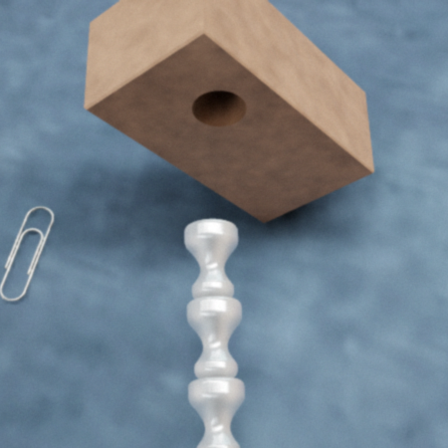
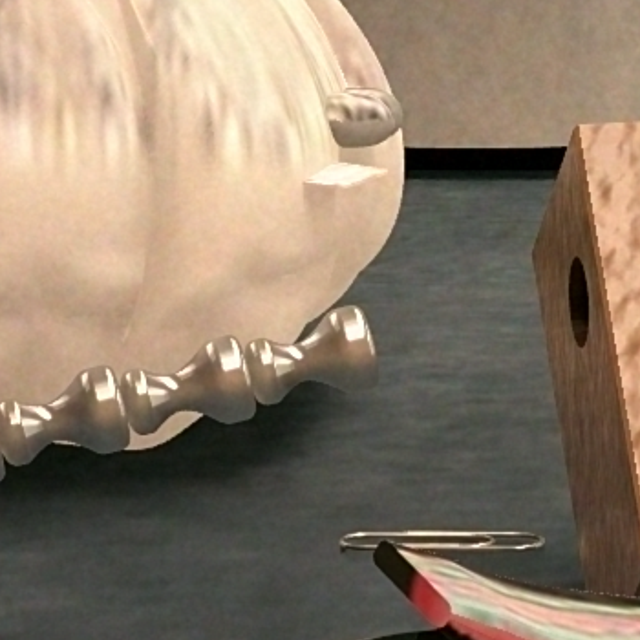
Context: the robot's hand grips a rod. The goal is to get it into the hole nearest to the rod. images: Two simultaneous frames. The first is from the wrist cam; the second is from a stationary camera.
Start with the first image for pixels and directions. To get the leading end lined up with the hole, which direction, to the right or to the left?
right
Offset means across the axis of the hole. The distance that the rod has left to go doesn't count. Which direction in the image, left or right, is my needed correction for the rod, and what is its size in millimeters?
Right, 2 mm
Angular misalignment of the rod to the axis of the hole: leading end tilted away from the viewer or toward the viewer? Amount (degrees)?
11 degrees toward
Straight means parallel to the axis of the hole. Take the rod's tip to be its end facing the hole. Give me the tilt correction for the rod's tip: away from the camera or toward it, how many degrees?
Away from the camera, 11°
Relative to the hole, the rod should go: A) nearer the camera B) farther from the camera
A
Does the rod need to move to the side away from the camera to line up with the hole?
No
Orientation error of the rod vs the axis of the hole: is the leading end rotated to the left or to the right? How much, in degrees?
1 degree left
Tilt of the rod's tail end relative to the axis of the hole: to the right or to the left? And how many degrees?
1 degree right
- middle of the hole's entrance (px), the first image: (219, 109)
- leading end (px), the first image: (211, 226)
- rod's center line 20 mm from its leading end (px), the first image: (213, 321)
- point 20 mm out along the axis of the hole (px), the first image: (220, 187)
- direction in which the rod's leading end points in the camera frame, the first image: [-0.04, -0.97, 0.25]
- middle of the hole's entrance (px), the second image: (578, 302)
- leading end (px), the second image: (369, 345)
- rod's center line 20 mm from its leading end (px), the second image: (215, 383)
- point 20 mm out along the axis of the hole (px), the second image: (423, 311)
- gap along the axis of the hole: 27 mm
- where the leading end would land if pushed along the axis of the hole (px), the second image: (575, 333)
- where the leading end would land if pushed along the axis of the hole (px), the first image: (209, 122)
